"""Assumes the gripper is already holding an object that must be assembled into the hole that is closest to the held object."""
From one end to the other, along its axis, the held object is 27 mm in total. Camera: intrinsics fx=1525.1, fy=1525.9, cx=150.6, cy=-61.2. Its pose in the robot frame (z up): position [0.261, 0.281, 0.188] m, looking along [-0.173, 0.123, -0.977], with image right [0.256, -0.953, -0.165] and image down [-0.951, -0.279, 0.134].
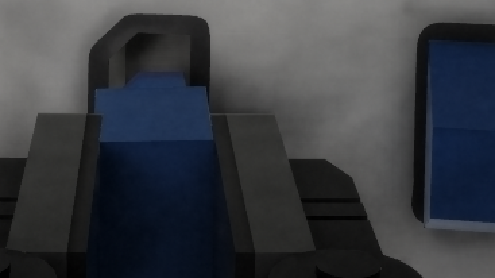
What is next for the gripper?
Tilt the object's rear end 10.2° to the left and 4.7° toward the top of the picture, pivoting on its leading end. Shift the object 0.06 cm to the left and 0.36 cm toward the top of the picture. Then guide it straight in.
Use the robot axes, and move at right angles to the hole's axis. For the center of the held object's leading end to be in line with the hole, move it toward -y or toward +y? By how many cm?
+y, 0.15 cm
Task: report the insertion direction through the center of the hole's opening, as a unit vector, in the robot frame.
[0.00, 0.00, -1.00]
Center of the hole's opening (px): (148, 110)
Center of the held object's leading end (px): (151, 144)
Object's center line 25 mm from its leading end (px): (154, 231)
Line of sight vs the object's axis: 20.2°
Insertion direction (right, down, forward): [0.16, -0.13, 0.98]
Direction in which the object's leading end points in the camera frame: [-0.01, -0.22, 0.98]
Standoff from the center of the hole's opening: 0.15 cm
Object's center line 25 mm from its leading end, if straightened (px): (110, 210)
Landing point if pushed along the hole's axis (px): (153, 141)
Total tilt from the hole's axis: 11.3°
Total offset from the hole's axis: 0.37 cm
